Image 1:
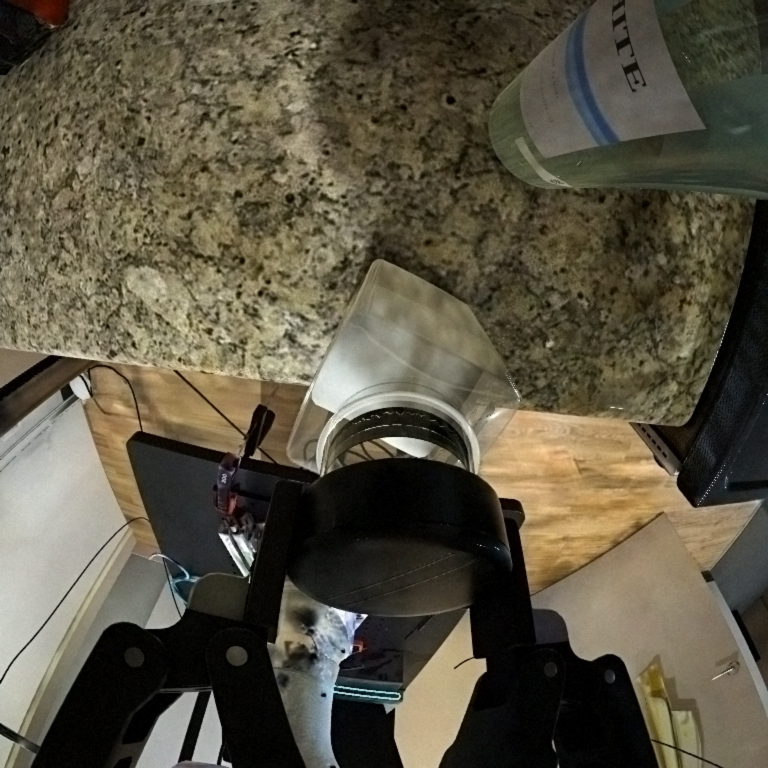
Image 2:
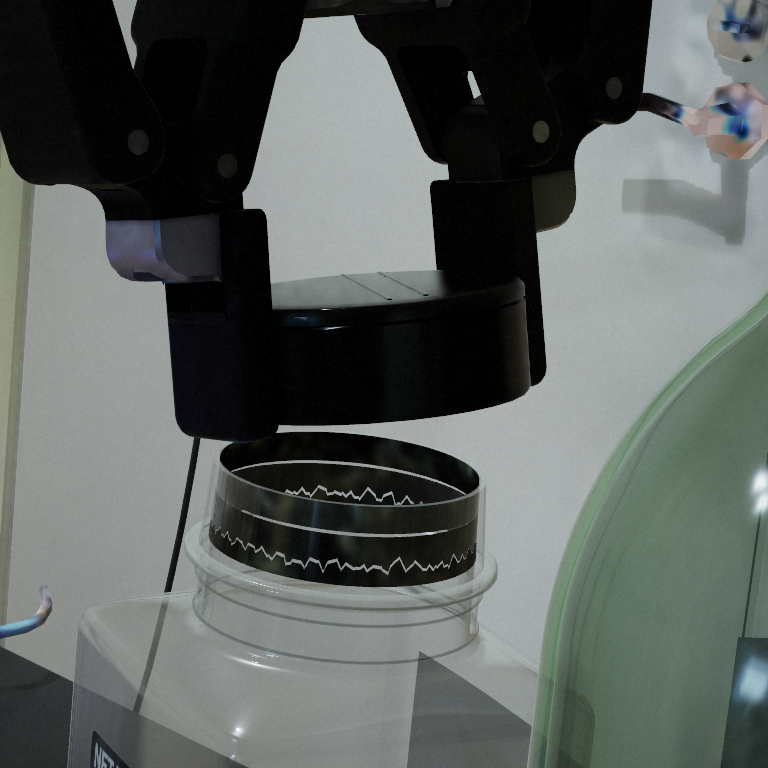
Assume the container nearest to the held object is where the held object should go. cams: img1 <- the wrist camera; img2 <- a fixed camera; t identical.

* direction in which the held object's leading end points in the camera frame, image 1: [0.02, -0.61, 0.79]
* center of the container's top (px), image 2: [350, 466]
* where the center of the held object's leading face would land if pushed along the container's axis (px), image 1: [399, 488]

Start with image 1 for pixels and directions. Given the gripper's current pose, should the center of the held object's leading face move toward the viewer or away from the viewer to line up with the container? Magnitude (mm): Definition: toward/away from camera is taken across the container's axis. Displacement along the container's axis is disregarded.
4 mm away
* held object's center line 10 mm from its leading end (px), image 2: [369, 341]
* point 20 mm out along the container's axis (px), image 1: [396, 549]
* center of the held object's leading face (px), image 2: [373, 398]

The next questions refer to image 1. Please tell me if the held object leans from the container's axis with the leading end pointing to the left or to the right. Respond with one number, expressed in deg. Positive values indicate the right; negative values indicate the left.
-1
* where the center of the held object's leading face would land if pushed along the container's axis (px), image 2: [366, 472]

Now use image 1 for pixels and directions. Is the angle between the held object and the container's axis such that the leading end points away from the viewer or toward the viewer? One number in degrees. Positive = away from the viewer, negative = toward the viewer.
-11

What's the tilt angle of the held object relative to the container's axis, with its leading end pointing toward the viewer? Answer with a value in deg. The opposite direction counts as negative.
11
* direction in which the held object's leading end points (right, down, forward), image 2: [0.07, 0.99, 0.15]
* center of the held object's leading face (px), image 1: [399, 521]
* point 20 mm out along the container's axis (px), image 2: [360, 356]
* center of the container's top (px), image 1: [397, 497]

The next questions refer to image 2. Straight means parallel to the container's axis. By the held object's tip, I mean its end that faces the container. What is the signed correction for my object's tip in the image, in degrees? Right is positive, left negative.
-10°

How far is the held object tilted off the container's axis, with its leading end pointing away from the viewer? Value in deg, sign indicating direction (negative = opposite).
-5

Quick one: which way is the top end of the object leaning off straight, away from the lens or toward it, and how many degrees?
Away from the lens, 5°
